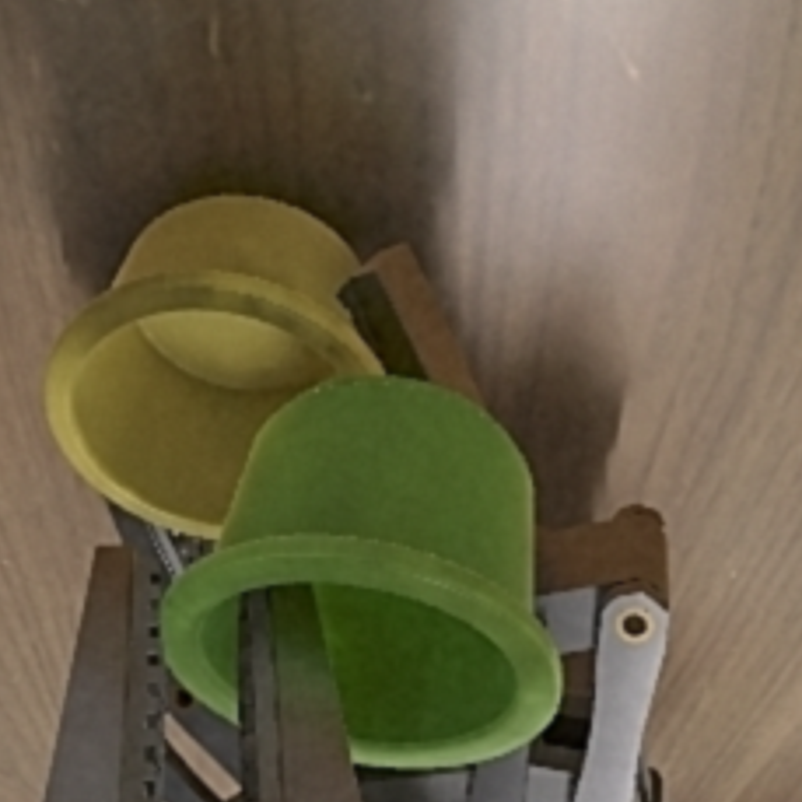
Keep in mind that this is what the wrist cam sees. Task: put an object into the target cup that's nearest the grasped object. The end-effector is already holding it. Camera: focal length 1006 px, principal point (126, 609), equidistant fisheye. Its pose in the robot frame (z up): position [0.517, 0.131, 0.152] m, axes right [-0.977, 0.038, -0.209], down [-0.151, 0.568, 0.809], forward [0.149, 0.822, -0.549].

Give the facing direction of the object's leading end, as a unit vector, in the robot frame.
[-0.08, -0.07, -0.99]
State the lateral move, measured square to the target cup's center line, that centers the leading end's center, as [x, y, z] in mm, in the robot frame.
[26.6, 6.9, 0.0]
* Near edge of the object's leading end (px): (415, 377)
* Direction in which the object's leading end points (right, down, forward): [0.28, -0.83, 0.48]
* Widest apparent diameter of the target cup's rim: 296 px
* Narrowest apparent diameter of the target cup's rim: 206 px
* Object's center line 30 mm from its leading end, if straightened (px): (381, 646)
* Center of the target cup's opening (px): (215, 429)
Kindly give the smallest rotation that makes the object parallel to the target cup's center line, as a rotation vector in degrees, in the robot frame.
[4, -5, 0]
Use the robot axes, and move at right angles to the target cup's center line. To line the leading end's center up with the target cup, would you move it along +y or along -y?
+y
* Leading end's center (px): (393, 467)
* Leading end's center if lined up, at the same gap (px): (205, 473)
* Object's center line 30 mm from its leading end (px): (360, 651)
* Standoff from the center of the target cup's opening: 9.2 mm
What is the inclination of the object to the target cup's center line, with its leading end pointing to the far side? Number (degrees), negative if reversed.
-4
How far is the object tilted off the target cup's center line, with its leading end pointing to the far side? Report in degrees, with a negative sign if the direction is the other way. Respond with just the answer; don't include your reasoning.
-4
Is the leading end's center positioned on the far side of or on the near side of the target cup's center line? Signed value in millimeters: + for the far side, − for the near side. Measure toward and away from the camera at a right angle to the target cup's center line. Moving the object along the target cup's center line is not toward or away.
-6.9
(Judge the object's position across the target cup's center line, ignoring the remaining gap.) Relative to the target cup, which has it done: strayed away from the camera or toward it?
toward
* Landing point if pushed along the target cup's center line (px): (395, 422)
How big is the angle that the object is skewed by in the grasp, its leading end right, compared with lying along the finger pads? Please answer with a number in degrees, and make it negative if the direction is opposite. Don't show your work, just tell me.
15
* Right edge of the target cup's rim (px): (363, 450)
